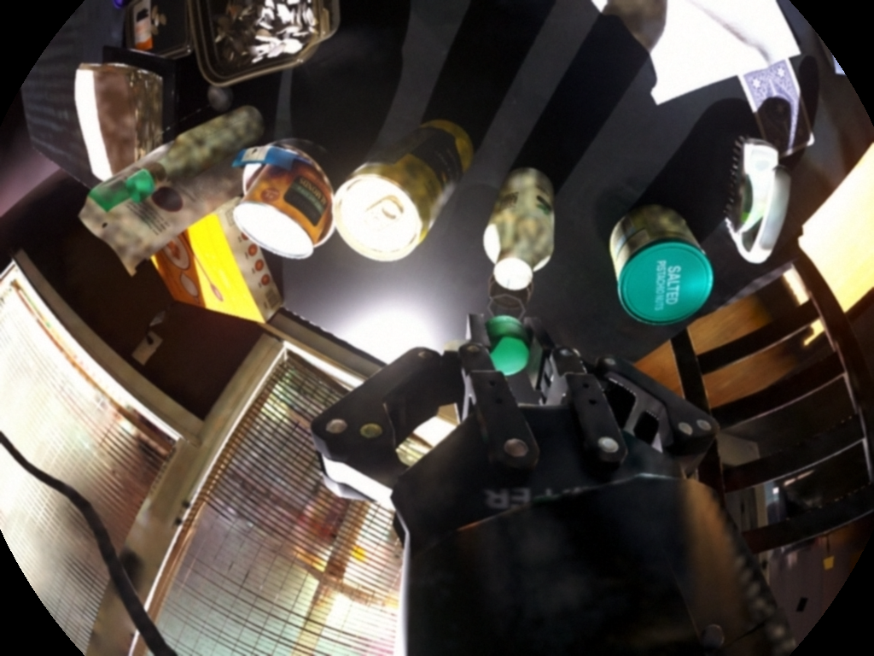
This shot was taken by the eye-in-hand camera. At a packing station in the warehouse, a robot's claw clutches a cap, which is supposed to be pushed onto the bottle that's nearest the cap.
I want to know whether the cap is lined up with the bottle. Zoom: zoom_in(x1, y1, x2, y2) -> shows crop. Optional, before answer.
zoom_in(440, 270, 550, 380)
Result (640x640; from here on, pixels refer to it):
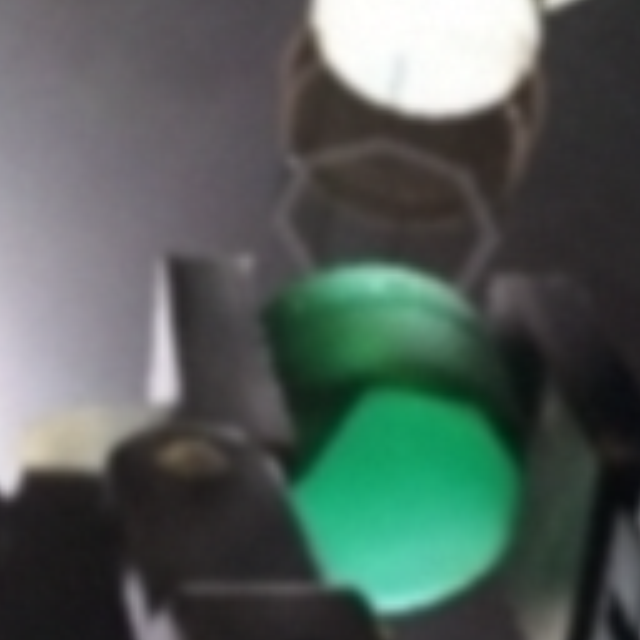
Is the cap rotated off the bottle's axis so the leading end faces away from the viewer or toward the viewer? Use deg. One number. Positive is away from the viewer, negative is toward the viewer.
18
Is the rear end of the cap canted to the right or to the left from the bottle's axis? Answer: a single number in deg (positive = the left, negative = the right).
-13
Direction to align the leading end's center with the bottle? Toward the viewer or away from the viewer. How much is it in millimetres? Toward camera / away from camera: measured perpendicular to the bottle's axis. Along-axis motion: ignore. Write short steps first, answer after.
Leading end at (360, 387), bottle at (383, 226)
Gap along the axis ≈ 9.9 mm
Pushed straight on, it lands at (376, 310)
Its miss has a component of 83.8 px away from the viewer
Scale that way ≈ 7.78 px/mm
Offset = 83.8 / 7.78 = 10.8 mm
Answer: 10.8 mm toward
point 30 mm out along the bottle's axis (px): (329, 479)
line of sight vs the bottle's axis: 43°
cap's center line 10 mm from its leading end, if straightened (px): (342, 470)
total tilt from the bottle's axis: 22°
